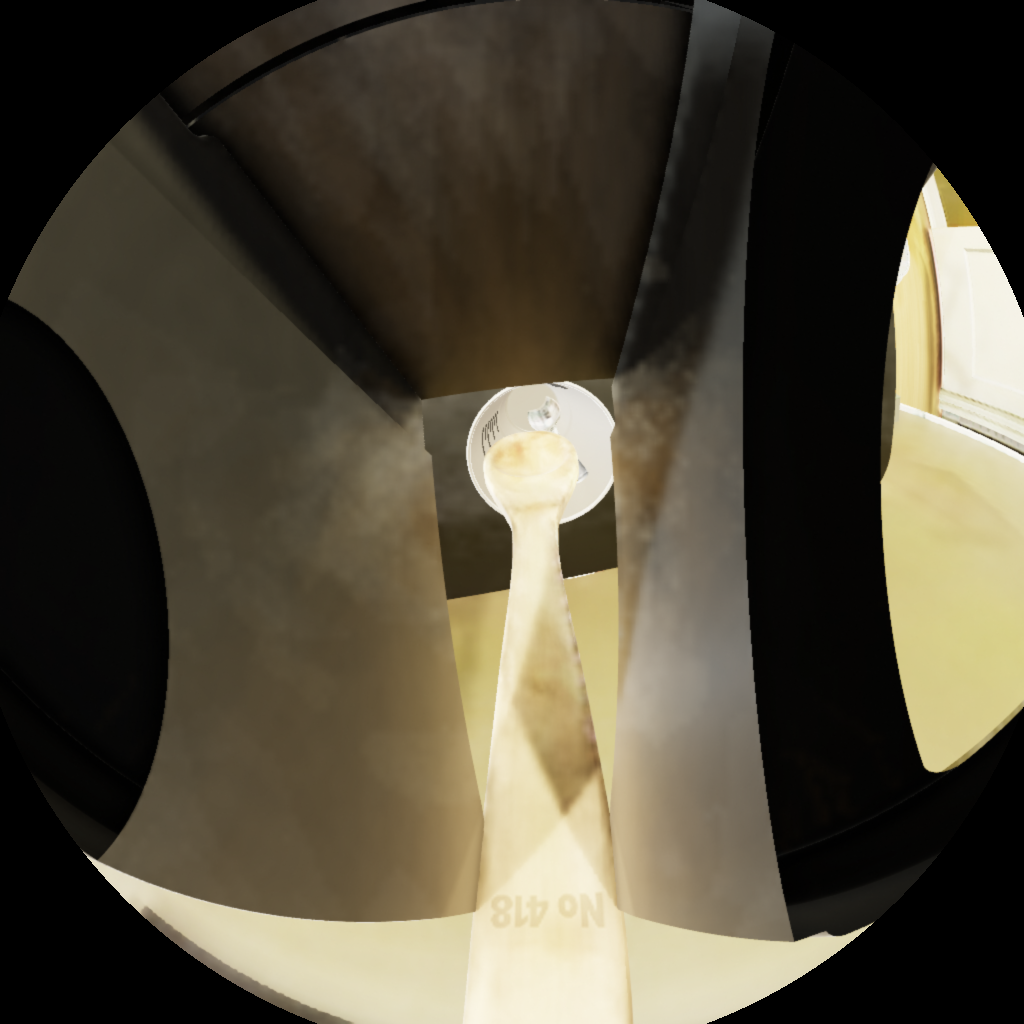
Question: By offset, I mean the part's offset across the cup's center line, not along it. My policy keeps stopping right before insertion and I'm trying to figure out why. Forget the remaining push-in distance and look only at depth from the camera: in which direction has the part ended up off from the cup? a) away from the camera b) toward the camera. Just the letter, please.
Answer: b
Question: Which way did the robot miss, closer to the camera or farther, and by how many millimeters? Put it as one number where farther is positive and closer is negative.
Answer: -17.4 mm
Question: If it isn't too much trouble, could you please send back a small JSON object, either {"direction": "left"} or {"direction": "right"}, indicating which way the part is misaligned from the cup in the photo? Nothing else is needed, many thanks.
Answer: {"direction": "left"}
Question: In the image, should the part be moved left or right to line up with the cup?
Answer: Right
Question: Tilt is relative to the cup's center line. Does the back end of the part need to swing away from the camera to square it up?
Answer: No
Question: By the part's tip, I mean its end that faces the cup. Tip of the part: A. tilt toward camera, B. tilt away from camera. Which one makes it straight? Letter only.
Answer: B
